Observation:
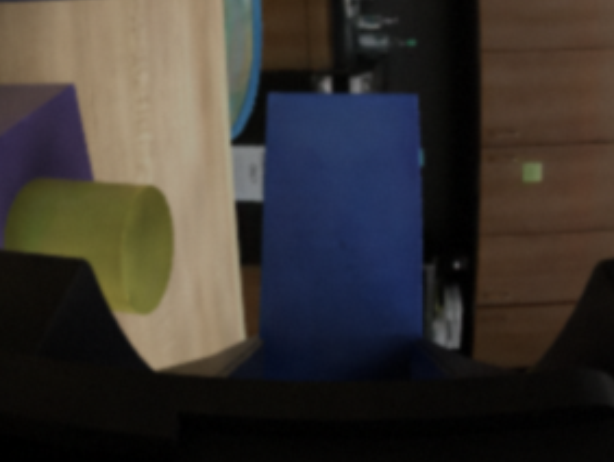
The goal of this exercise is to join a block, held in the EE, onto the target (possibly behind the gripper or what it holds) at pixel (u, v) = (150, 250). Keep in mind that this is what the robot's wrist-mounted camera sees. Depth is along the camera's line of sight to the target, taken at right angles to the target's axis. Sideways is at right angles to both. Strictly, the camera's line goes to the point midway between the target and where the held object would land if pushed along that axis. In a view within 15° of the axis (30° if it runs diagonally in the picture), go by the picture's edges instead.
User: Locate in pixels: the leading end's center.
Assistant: [275, 257]

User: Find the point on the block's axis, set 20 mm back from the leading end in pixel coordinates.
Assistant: [346, 258]

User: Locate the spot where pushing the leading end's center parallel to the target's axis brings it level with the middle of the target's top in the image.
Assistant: [156, 250]

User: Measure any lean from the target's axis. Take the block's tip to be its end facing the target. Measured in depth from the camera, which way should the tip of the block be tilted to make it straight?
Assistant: Away from the camera

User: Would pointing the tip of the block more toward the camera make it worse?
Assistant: Yes

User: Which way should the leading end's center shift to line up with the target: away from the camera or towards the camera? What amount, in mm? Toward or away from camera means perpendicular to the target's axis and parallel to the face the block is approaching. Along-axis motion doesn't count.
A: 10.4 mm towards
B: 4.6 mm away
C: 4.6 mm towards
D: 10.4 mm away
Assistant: C

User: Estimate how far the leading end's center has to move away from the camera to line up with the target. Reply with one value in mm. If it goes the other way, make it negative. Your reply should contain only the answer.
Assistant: -4.6

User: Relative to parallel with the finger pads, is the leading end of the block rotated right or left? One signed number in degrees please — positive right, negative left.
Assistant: -90

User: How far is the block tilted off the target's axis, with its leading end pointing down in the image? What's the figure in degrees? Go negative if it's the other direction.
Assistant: 1

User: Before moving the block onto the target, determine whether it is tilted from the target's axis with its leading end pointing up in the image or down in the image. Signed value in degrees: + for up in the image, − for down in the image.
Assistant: -1

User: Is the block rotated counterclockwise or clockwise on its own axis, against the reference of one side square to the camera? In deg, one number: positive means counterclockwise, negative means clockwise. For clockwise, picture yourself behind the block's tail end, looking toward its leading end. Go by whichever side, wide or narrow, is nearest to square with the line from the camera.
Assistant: -3

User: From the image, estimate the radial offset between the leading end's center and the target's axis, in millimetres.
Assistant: 4.6
